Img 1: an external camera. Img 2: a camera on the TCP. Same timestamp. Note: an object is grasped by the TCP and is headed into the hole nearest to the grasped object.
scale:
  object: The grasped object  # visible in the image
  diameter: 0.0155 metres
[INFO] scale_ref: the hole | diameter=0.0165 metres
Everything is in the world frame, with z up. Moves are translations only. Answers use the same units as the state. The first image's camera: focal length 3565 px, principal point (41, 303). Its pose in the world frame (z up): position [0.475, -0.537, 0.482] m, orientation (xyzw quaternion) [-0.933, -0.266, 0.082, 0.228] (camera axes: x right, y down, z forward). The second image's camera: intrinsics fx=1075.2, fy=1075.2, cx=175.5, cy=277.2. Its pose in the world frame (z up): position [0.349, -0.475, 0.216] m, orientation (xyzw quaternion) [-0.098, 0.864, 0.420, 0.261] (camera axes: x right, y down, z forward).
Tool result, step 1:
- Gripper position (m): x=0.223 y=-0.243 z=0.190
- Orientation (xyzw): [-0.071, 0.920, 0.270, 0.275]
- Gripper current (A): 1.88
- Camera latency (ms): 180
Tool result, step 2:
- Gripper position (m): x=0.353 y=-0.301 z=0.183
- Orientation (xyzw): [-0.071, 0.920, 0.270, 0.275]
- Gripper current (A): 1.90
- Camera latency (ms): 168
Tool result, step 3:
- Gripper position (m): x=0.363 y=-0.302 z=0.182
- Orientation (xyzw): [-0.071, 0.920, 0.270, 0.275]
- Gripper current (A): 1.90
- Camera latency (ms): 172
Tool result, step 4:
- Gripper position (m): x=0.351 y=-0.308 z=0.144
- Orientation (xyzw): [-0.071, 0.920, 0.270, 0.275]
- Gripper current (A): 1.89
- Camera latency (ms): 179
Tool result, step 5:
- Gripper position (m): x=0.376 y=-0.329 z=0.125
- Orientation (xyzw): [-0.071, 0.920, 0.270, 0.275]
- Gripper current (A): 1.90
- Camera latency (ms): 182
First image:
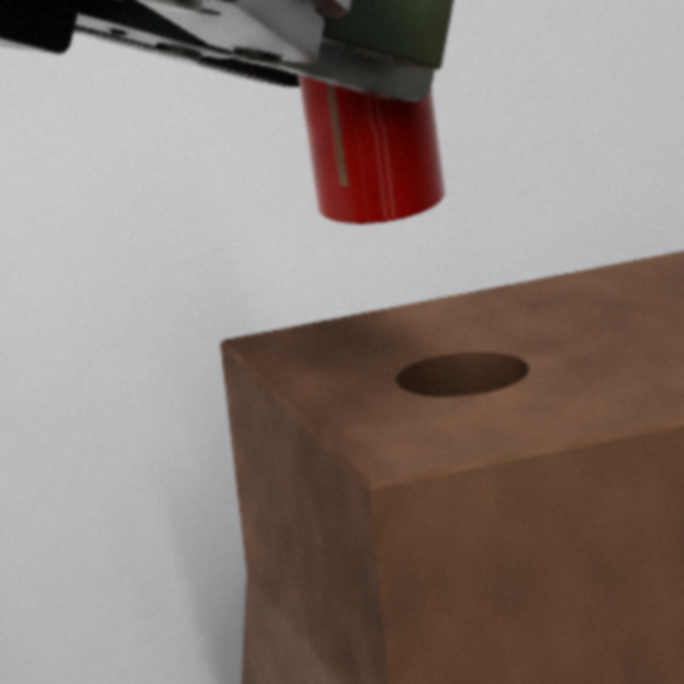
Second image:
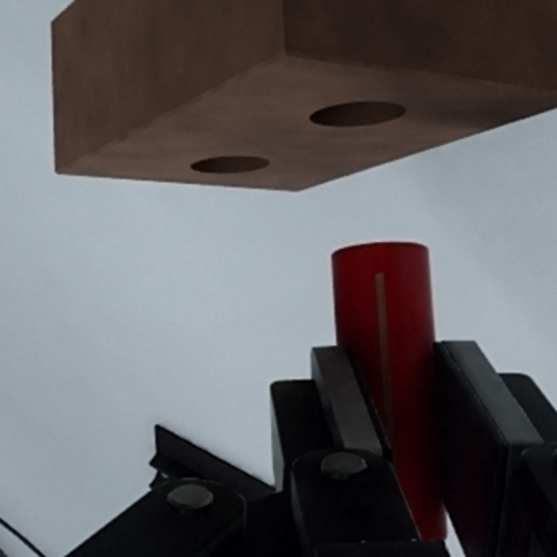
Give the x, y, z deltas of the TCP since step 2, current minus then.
x=0.023 y=-0.028 z=-0.058
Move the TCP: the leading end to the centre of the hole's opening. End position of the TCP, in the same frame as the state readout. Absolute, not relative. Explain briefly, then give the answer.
Now at x=0.376 y=-0.329 z=0.125
Move by x=0.015 y=-0.005 z=-0.022
x: 0.376 + 0.015 = 0.391
y: -0.329 - 0.005 = -0.334
z: 0.125 - 0.022 = 0.103
Final answer: x=0.391 y=-0.334 z=0.103
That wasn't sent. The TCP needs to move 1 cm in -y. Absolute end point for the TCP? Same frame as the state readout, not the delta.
x=0.376 y=-0.339 z=0.125
